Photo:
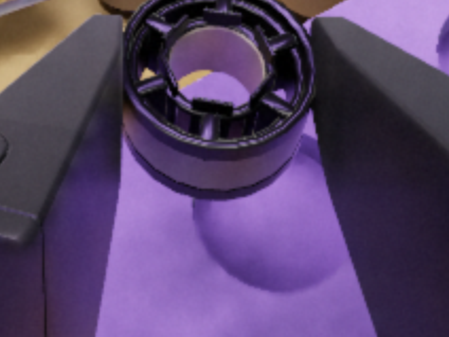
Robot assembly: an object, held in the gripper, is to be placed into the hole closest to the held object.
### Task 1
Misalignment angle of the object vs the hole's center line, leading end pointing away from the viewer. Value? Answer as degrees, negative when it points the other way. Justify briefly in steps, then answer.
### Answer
Leading end at (210, 111)
10 mm back along its center line: (215, 73)
If it were straight, that would be at (208, 78)
The difference has a component of 6.6 px away from the viewer
At about 6.94 px/mm, that's 6.6 / 6.94 = 1.0 mm
Its back end leans asin(1.0 / 10) = 6° that way, so its leading end points toward the viewer
Answer: -6
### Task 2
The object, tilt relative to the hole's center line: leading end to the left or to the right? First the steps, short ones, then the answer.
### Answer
Leading end at (210, 111)
10 mm back along its center line: (215, 73)
If it were straight, that would be at (208, 78)
The difference has a component of 6.3 px to the right
At about 7.62 px/mm, that's 6.3 / 7.62 = 0.8 mm
Its back end leans asin(0.8 / 10) = 5° that way, so its leading end points to the left
Answer: left
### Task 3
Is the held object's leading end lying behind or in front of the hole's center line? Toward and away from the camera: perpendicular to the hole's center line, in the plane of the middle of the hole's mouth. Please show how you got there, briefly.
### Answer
Leading end at (210, 111), hole at (273, 203)
Gap along the axis ≈ 29.3 mm
Pushed straight in, it lands at (213, 186)
Its miss has a component of 10.6 px away from the viewer
Scale that way ≈ 6.06 px/mm
Offset = 10.6 / 6.06 = 1.7 mm
Answer: behind
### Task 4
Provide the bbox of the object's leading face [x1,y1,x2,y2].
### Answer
[118, 35, 302, 201]
